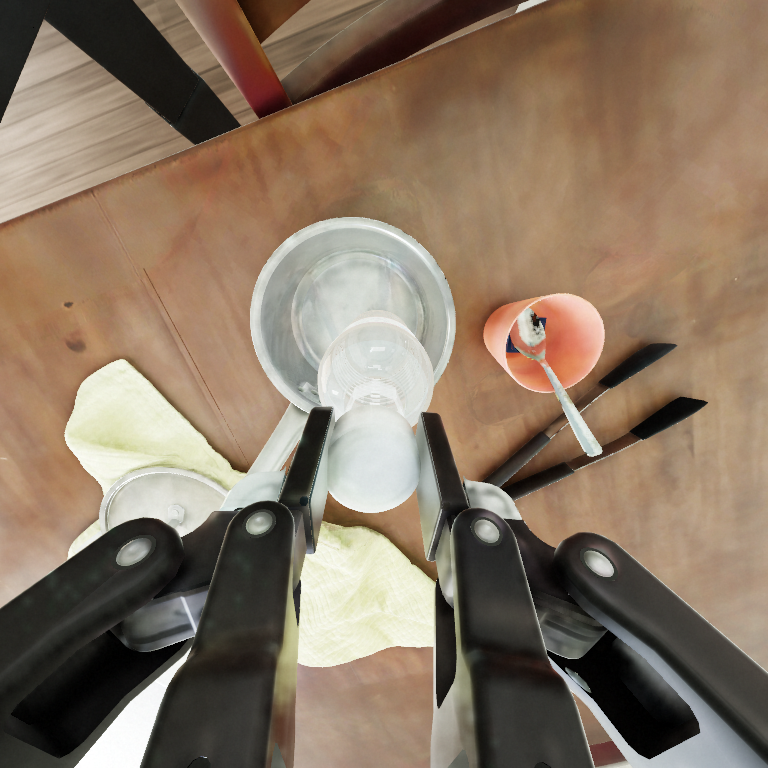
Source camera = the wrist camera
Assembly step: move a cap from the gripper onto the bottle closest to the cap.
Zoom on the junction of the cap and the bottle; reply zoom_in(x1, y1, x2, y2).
zoom_in(280, 370, 420, 510)
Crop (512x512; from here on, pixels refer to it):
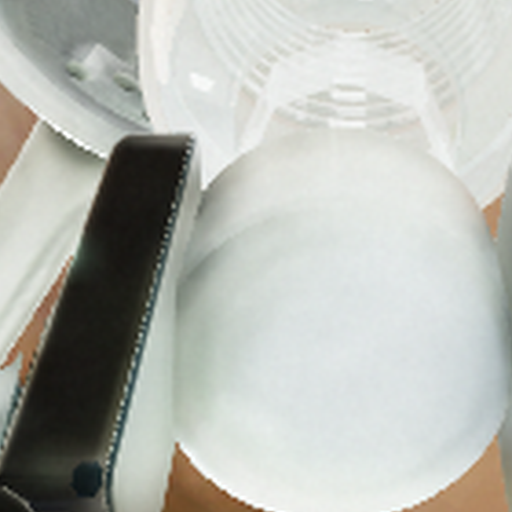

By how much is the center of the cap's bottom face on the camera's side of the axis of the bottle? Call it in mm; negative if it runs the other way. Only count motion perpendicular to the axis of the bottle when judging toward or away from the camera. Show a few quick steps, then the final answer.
Leading end at [336, 275], bottle at [345, 175]
Gap along the axis ≈ 19.9 mm
Pushed straight on, it lands at [341, 188]
Its miss has a component of 13.2 px away from the camera
Scale that way ≈ 8.34 px/mm
Offset = 13.2 / 8.34 = 1.6 mm
Answer: -1.6
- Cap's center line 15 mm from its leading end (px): [335, 362]
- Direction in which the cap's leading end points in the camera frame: [-0.03, -0.27, 0.96]
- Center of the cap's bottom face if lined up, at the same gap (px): [340, 260]
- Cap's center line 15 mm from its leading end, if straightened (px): [331, 365]
